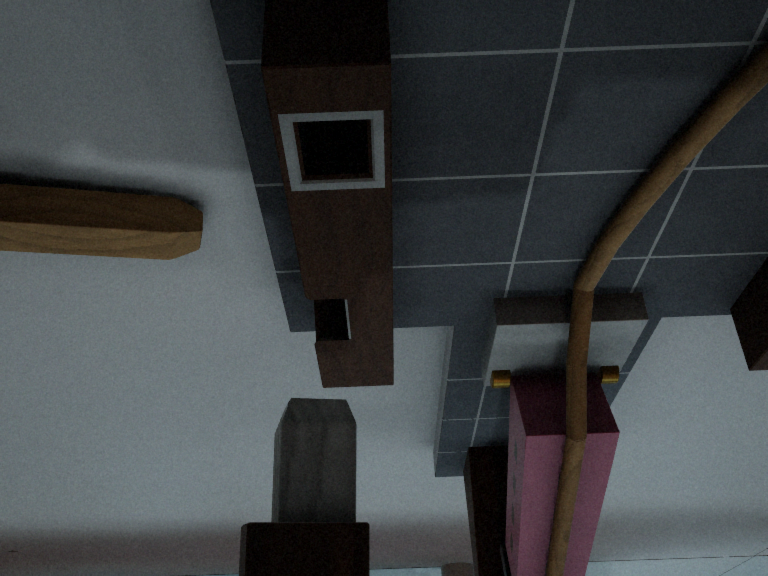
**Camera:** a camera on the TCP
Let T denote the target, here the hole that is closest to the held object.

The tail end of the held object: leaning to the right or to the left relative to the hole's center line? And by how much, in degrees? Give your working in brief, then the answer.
Leading end at (314, 404)
20 mm back along its center line: (311, 555)
If it were straight, that would be at (313, 550)
The difference has a component of 2.4 px to the left
At about 7.76 px/mm, that's 2.4 / 7.76 = 0.3 mm
Its tail end leans asin(0.3 / 20) = 1° that way, so its leading end points to the right
Final answer: 1° left
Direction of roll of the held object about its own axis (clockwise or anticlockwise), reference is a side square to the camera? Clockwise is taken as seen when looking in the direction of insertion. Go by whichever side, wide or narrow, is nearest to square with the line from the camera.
clockwise
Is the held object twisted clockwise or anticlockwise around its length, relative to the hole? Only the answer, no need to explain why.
clockwise
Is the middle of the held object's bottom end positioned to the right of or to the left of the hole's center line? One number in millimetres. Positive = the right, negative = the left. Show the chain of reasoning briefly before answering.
Leading end at (314, 404), hole at (334, 153)
Gap along the axis ≈ 38.9 mm
Pushed straight in, it lands at (316, 187)
Its miss has a component of 17.9 px to the left
Scale that way ≈ 6.21 px/mm
Offset = 17.9 / 6.21 = 2.9 mm
Final answer: -2.9
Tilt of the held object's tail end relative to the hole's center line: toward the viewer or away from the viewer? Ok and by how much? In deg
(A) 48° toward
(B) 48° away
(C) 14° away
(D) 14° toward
C
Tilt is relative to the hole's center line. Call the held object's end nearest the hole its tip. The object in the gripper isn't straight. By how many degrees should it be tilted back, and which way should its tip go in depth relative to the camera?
14°, tip away from the camera
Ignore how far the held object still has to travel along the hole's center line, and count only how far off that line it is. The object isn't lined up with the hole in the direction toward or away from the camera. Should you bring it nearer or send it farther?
Nearer
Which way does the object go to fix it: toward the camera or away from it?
Toward the camera, 8.4 mm.
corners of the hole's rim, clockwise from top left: (293, 124), (369, 121), (371, 179), (302, 181)
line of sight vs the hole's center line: 48°
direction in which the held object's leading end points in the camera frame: [0.00, -0.95, 0.30]
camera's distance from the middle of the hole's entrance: 12.5 cm
